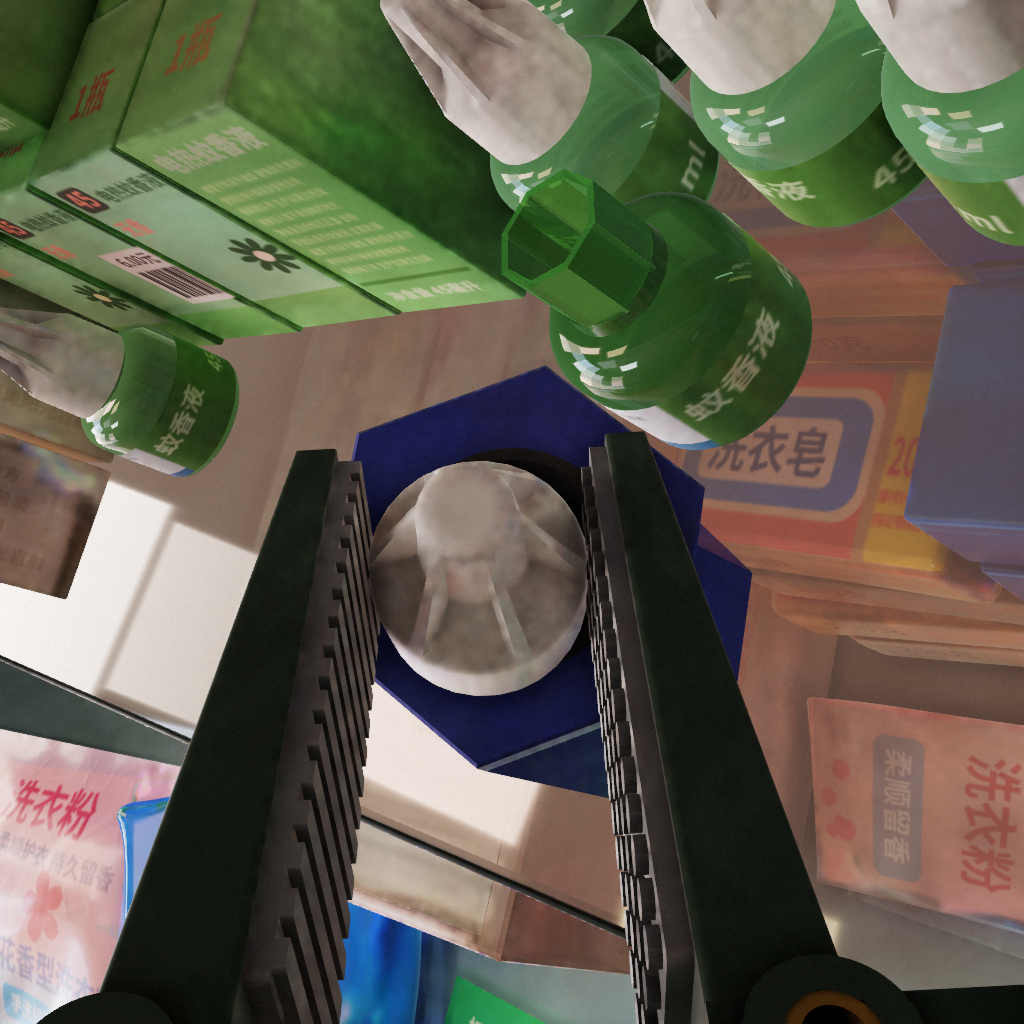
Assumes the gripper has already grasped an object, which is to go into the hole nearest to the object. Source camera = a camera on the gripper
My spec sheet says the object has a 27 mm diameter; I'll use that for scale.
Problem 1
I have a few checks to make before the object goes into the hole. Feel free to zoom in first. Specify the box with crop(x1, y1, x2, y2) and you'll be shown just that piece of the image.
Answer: crop(220, 430, 710, 920)
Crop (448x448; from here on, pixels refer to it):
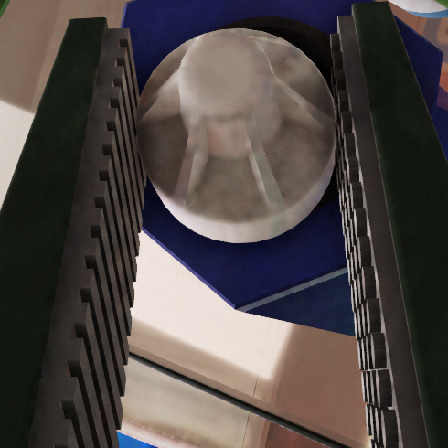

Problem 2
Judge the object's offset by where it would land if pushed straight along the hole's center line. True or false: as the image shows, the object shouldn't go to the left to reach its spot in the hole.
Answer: True

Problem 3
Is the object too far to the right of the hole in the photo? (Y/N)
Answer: N

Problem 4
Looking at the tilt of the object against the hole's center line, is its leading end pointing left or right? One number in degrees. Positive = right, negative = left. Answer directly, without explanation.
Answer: 0

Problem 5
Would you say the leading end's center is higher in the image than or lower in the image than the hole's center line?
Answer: Lower

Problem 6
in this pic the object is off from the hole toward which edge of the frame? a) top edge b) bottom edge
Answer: b

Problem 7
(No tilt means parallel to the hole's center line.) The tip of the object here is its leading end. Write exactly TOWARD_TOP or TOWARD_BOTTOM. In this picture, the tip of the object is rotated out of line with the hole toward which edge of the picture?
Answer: TOWARD_BOTTOM

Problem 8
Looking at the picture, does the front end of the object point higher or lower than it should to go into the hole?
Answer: lower

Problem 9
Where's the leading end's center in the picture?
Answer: [241, 149]

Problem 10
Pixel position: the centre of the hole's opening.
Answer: [267, 116]

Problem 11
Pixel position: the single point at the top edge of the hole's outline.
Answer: [267, 26]

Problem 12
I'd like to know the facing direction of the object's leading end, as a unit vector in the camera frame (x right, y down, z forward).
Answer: [0.02, 0.28, 0.96]

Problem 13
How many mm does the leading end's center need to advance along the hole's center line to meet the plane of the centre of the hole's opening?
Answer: Unclear from nearly end-on: probably 0 to 10 mm. A look from the side would settle it.

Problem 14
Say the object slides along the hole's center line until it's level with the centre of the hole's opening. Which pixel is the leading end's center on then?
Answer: [242, 155]

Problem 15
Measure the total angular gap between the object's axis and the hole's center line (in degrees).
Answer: 3°
